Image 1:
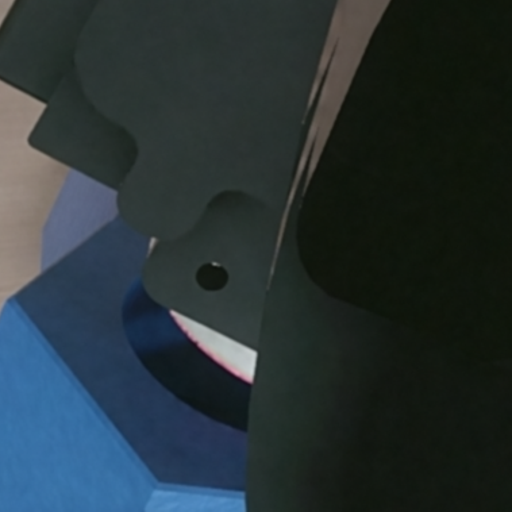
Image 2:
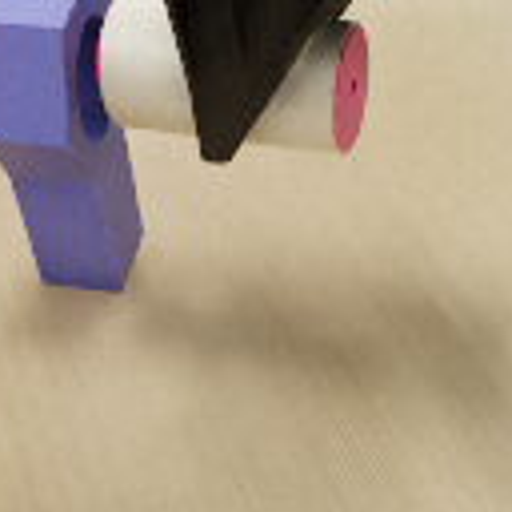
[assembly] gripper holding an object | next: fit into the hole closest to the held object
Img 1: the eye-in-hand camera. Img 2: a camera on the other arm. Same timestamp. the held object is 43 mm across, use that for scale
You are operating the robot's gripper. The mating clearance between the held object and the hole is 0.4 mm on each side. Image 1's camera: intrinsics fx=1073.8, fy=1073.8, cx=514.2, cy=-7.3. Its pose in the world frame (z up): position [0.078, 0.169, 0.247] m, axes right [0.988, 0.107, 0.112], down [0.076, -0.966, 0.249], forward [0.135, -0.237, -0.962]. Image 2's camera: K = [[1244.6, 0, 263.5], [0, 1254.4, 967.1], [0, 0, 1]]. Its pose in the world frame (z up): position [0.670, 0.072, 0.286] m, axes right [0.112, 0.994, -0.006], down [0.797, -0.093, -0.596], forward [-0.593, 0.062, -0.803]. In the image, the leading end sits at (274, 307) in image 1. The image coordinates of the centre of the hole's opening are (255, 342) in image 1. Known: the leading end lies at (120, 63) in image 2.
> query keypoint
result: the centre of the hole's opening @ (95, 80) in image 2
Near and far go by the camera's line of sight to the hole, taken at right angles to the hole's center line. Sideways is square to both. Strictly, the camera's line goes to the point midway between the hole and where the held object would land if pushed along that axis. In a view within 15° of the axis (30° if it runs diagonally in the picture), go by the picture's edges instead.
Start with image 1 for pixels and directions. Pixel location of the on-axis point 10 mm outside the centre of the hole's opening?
(281, 291)
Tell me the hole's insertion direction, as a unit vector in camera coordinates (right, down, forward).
[-0.46, 0.87, 0.17]
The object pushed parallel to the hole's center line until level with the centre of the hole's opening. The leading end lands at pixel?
(244, 364)
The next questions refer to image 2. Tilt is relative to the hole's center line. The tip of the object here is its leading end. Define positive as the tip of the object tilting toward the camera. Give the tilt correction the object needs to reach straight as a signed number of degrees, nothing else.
6.1
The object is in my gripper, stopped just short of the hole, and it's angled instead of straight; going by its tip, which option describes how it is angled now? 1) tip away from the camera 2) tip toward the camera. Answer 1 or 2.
1
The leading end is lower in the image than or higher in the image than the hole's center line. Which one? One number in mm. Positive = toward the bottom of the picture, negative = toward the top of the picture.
-6.7
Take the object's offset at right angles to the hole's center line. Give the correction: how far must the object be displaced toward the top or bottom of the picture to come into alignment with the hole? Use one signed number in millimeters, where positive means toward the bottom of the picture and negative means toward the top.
+6.7 mm
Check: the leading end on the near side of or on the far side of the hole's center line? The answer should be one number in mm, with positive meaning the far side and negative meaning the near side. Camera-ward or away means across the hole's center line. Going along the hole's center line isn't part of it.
-1.3
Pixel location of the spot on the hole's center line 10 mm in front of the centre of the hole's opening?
(118, 83)
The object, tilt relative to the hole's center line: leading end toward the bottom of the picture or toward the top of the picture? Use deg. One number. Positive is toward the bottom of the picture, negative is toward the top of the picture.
-0.9
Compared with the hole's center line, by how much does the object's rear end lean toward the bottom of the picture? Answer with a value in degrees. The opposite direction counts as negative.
0.9
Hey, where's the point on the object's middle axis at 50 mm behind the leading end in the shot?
(233, 76)
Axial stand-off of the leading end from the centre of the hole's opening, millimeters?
11.0 mm
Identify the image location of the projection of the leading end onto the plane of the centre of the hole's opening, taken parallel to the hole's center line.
(94, 60)
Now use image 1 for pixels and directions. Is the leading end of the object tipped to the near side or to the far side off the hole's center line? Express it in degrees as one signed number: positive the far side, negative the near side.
0.2
